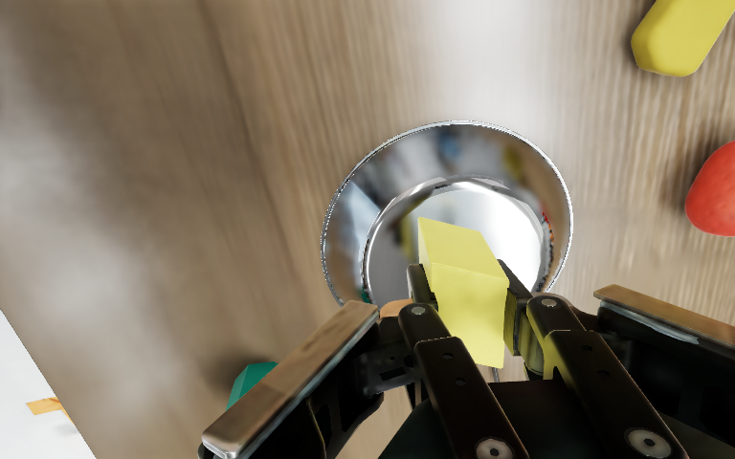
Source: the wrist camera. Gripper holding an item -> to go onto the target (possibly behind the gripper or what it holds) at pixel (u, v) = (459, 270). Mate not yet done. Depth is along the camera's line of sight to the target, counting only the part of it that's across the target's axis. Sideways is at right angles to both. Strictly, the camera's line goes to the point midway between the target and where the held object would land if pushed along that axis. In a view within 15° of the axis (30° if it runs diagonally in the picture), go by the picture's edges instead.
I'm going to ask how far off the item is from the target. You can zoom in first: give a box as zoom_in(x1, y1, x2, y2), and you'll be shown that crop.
zoom_in(210, 0, 610, 400)
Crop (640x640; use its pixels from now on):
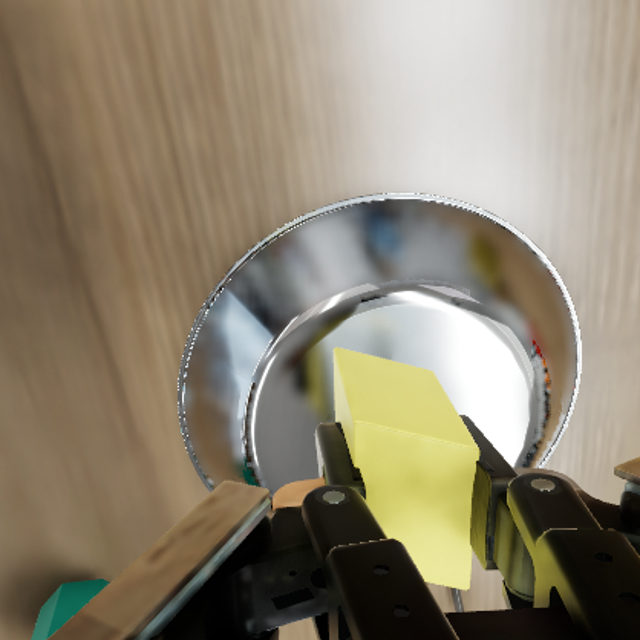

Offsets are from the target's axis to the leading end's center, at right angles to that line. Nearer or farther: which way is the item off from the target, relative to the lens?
Nearer

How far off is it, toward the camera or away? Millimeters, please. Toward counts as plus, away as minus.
+15 mm

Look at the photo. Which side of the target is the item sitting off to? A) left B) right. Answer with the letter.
A

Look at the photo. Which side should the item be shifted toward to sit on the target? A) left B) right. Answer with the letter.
B

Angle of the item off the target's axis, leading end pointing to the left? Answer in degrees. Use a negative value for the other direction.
-4

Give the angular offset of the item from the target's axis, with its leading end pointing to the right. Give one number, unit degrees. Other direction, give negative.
4
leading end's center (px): (383, 422)
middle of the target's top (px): (399, 432)
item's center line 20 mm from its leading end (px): (397, 461)
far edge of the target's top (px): (452, 535)
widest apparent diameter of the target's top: 301 px
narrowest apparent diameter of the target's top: 252 px
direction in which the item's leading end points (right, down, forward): [0.01, -0.42, 0.91]
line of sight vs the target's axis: 34°
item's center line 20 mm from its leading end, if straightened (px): (402, 460)
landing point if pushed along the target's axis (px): (371, 397)
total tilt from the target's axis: 4°
